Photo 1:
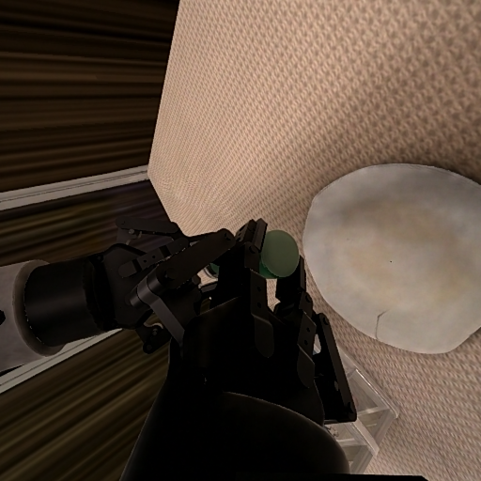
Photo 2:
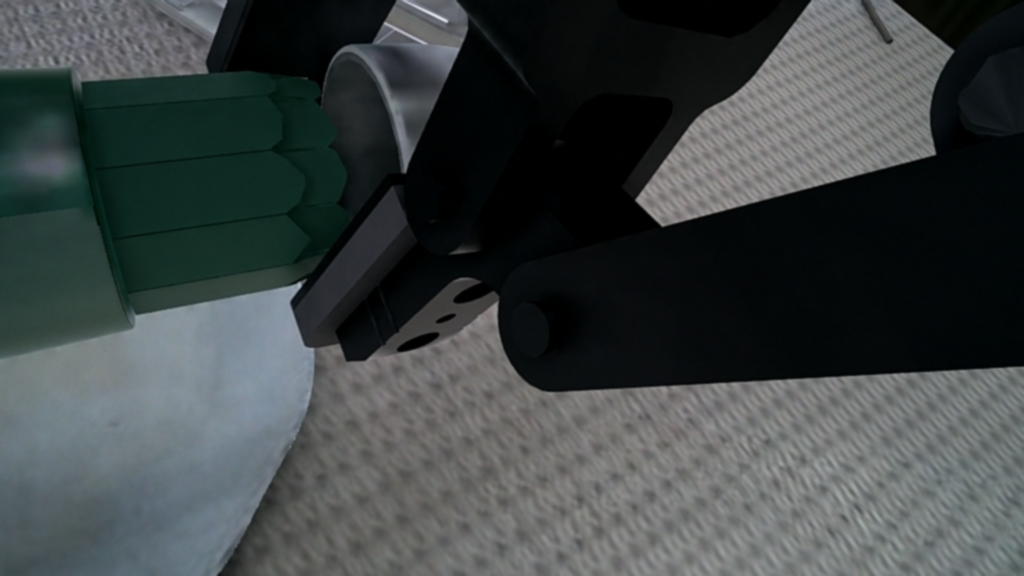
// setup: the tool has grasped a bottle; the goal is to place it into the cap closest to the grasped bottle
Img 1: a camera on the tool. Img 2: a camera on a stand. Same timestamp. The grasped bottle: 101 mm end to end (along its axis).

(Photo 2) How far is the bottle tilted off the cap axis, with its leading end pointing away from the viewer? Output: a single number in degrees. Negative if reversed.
-6
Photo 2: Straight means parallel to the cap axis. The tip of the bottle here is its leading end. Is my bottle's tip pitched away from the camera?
No.
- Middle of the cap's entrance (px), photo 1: (220, 261)
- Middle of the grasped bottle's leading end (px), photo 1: (222, 261)
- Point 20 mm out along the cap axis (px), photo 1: (227, 260)
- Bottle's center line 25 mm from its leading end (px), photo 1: (233, 259)
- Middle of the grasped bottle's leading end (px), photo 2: (326, 174)
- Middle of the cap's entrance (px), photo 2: (360, 169)
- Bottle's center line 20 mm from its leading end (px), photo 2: (192, 191)
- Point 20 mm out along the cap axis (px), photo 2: (234, 185)
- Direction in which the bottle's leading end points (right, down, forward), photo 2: [0.89, -0.19, 0.41]
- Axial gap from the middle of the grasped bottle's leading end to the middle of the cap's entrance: 0.0057 m
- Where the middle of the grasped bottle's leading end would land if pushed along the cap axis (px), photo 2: (359, 169)
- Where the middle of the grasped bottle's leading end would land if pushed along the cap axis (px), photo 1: (220, 261)
